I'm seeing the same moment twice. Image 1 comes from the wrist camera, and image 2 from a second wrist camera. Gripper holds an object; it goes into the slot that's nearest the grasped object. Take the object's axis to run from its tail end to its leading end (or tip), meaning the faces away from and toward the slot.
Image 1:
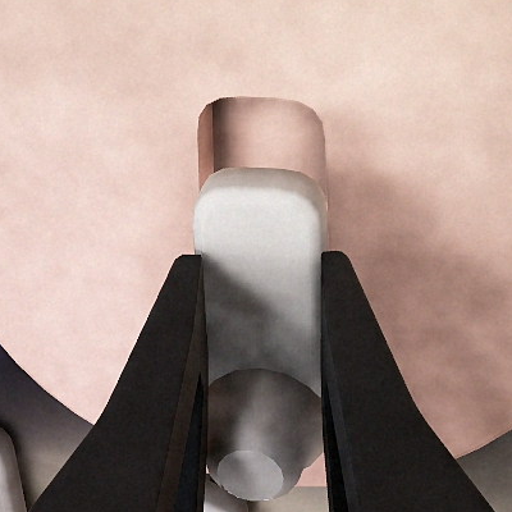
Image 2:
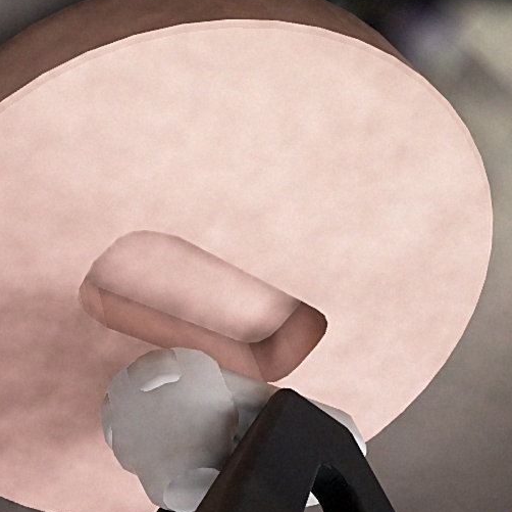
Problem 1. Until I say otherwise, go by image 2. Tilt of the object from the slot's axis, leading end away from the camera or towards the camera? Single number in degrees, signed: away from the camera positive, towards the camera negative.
-2
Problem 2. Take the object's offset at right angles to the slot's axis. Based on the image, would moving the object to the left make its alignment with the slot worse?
Yes
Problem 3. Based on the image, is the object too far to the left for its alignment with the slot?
Yes
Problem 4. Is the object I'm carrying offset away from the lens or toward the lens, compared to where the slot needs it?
It's offset away from the lens.
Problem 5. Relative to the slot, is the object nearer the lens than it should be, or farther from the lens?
Farther
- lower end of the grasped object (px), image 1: (268, 309)
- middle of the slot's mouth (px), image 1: (264, 237)
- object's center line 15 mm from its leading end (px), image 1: (251, 374)
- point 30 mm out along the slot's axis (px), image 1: (229, 359)
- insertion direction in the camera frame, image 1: [0.16, -0.53, 0.83]
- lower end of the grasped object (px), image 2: (230, 412)
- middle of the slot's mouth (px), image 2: (208, 312)
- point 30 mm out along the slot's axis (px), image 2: (256, 441)
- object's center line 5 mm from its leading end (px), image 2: (239, 435)
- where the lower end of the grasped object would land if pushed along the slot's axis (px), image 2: (201, 329)
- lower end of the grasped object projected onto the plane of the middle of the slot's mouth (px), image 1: (288, 232)
